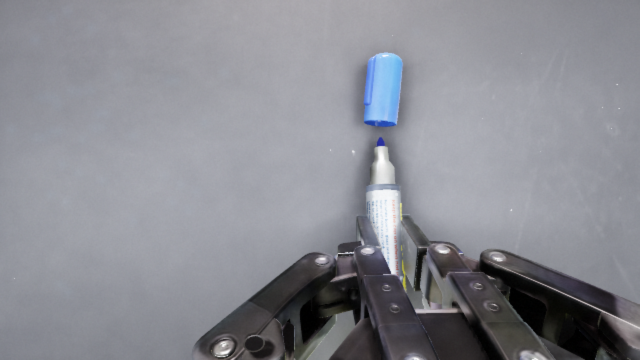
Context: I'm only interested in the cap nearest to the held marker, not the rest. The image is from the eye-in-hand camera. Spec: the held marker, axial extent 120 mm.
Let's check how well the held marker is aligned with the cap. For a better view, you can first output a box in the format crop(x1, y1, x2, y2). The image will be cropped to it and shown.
crop(340, 110, 440, 210)
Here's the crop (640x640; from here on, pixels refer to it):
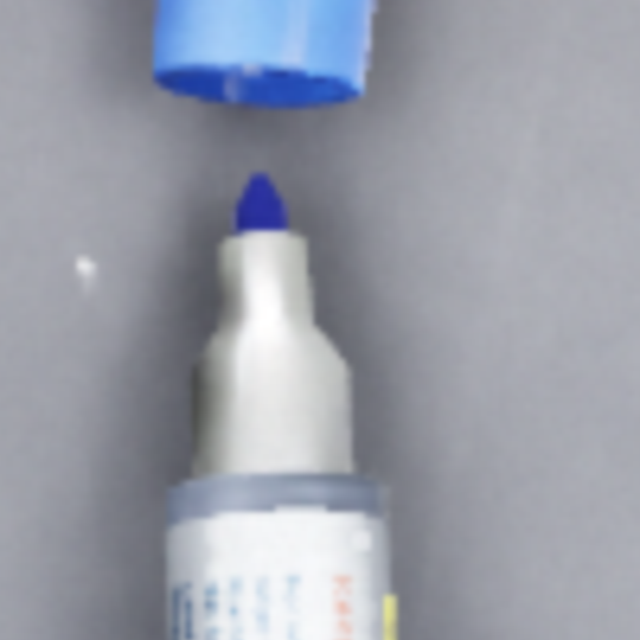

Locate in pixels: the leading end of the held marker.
[258, 174]

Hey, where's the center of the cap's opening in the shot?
[256, 87]

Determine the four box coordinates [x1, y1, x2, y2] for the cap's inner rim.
[177, 71, 336, 102]

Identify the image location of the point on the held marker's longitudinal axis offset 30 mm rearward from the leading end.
[275, 522]

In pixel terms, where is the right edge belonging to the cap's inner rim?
[336, 92]

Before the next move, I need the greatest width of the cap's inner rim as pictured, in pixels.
160 px

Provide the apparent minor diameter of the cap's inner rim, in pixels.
30 px

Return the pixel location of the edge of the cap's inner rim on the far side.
[255, 101]

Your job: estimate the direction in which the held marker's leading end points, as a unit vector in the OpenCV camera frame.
[-0.01, -0.98, 0.21]

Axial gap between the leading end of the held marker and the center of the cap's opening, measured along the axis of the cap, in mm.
7.0 mm

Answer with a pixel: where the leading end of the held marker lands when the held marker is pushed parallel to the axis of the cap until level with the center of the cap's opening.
[266, 92]

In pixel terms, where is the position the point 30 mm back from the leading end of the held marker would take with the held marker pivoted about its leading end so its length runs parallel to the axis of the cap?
[224, 525]

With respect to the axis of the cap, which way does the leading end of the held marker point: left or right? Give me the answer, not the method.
left

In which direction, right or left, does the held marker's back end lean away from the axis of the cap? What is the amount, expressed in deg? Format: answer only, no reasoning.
right, 8°

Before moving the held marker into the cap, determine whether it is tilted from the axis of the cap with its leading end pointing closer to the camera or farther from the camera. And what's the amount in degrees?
farther, 11°

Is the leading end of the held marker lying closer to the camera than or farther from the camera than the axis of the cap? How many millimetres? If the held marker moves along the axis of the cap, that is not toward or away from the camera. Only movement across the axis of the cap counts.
Unclear from this view: somewhere between 1.0 mm closer and 11.0 mm farther. A closer look or another angle would help.
